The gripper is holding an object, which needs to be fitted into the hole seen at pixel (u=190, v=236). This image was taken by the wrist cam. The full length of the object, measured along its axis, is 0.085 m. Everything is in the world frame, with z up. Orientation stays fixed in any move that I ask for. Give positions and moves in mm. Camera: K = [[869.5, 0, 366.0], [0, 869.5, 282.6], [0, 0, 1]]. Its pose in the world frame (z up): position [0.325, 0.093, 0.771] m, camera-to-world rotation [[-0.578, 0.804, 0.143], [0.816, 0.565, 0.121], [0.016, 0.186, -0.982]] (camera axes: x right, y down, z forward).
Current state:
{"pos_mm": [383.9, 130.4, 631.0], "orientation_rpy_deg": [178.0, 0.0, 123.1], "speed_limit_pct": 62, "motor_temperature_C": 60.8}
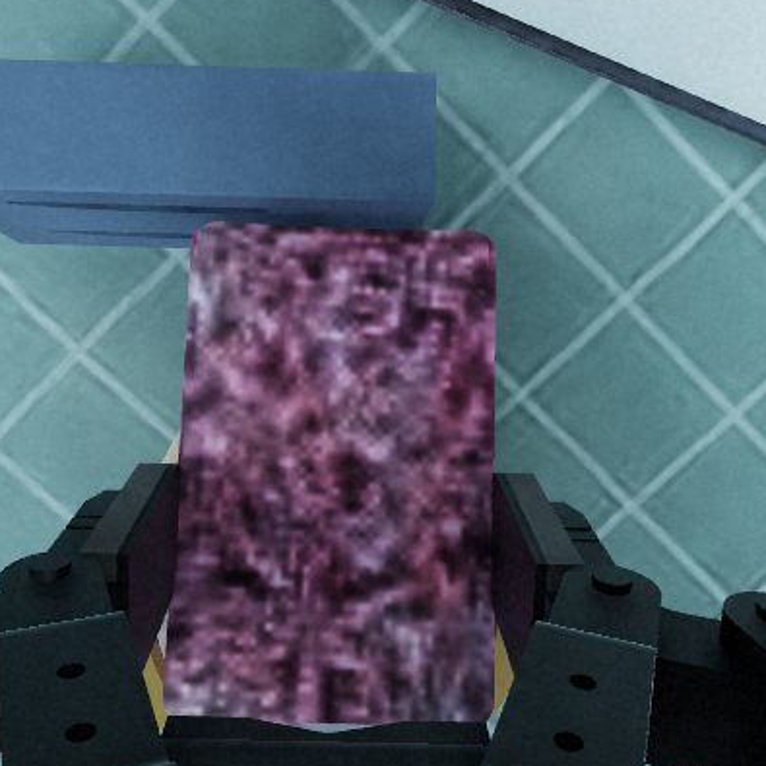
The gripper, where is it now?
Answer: [383.9, 130.4, 631.0]
